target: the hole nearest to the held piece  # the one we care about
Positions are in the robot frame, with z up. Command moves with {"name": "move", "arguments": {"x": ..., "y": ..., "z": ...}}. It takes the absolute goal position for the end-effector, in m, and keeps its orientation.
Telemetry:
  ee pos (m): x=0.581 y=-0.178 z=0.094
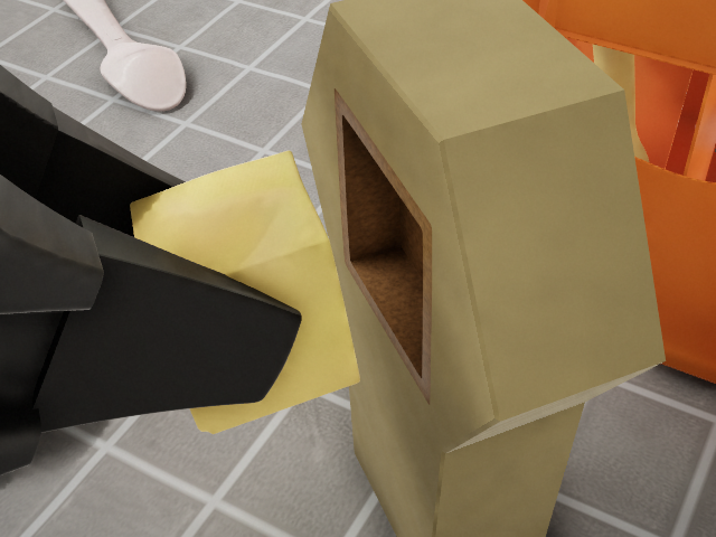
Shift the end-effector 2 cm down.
{"name": "move", "arguments": {"x": 0.581, "y": -0.178, "z": 0.074}}
